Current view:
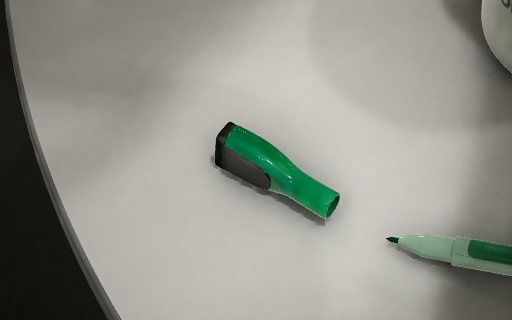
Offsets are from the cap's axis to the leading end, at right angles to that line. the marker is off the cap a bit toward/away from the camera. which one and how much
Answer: away, 5.1 mm

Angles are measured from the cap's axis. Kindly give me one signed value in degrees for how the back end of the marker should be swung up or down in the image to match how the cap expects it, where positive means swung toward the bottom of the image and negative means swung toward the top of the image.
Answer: +20°

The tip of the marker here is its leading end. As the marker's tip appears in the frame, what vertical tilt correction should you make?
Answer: Tip tilted up

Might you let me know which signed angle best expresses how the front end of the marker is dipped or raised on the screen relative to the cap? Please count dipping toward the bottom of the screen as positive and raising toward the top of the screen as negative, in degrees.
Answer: +20°
